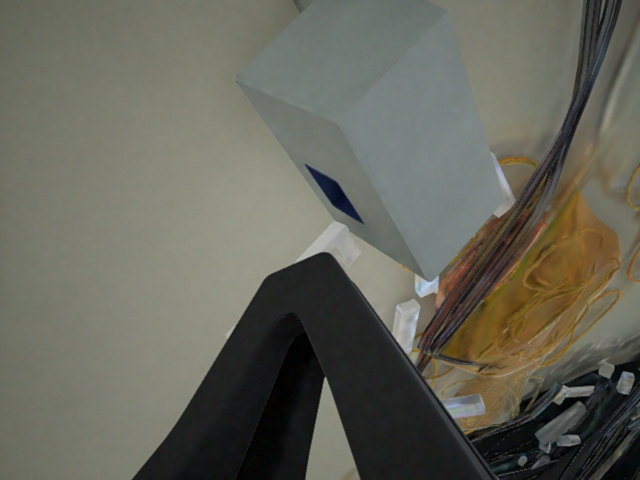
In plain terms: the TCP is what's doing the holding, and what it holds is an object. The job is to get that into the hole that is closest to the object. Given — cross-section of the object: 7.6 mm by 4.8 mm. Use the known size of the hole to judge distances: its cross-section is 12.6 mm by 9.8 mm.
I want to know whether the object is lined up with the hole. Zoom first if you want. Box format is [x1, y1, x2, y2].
[240, 120, 420, 300]
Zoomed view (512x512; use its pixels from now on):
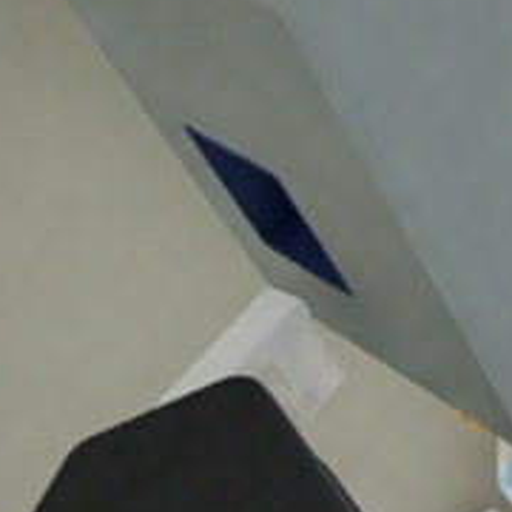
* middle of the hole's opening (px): (270, 213)
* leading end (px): (313, 327)
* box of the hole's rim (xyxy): [186, 128, 352, 295]
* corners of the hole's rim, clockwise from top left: (186, 128), (276, 178), (352, 295), (265, 242)
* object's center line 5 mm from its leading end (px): (266, 378)
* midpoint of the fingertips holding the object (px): (203, 456)
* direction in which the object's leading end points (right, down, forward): [0.68, -0.71, 0.17]
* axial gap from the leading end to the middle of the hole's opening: 2.6 mm
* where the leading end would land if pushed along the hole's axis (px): (338, 301)
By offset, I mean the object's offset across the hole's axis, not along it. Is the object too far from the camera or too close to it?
Too far from the camera, by 5.3 mm.
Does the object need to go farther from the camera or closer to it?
Closer to the camera, by 5.3 mm.
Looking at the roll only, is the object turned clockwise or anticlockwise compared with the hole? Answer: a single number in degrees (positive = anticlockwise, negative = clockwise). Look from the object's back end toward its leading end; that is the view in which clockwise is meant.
16.4
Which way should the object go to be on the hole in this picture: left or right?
left
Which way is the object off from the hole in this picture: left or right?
right
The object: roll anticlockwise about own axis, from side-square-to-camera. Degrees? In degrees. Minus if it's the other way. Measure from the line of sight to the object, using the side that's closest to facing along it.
-31.2
